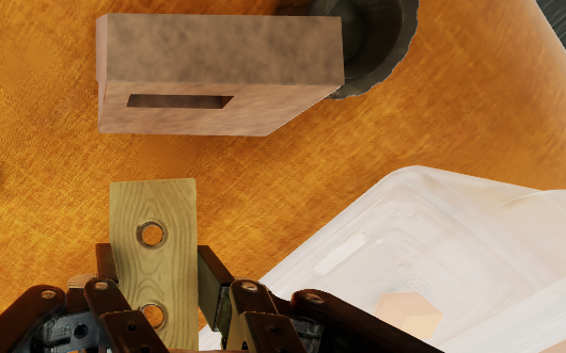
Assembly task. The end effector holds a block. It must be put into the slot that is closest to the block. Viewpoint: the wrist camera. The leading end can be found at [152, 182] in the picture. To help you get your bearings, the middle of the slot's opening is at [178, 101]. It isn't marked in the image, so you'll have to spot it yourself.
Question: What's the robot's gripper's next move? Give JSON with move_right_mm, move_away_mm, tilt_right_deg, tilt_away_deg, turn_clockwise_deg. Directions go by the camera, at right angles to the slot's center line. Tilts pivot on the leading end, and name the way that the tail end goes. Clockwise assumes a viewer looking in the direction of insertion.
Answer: {"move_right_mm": 11.1, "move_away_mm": -23.8, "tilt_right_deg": 0, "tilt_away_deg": 1, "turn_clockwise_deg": 18}

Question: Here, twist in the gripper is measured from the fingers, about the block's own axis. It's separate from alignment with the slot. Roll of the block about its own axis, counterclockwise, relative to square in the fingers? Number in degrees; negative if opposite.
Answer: 17.7
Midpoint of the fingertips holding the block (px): [147, 263]
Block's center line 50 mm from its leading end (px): [152, 289]
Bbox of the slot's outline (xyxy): [126, 93, 234, 108]
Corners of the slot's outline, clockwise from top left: [130, 93], [234, 95], [222, 108], [126, 107]
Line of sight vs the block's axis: 76.2°
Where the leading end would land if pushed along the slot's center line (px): [152, 125]
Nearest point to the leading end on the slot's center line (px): [178, 168]
